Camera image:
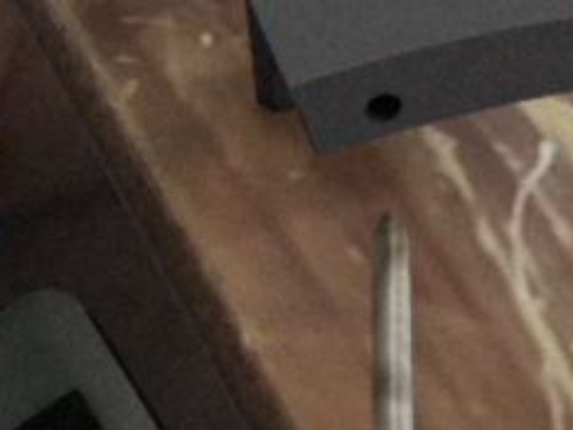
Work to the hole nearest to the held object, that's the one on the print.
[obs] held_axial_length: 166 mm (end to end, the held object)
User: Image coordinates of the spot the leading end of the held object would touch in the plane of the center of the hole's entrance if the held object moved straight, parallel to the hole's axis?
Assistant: (345,119)
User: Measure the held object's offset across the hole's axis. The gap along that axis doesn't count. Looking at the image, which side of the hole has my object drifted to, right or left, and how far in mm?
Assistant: Left, 5.8 mm
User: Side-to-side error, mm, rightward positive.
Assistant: -5.8 mm
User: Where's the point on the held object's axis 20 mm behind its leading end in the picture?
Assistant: (390,330)
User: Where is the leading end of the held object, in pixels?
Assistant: (389,212)
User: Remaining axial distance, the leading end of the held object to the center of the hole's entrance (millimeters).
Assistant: 25.8 mm
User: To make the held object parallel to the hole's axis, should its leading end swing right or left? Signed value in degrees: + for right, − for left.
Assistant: -17
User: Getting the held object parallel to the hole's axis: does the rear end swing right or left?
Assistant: right
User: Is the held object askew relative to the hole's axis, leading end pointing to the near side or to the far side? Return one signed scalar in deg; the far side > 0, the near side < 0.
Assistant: -8
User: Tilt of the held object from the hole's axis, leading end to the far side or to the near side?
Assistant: near side
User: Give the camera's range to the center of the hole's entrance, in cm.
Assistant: 15.1 cm
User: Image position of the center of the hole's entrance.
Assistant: (383,108)
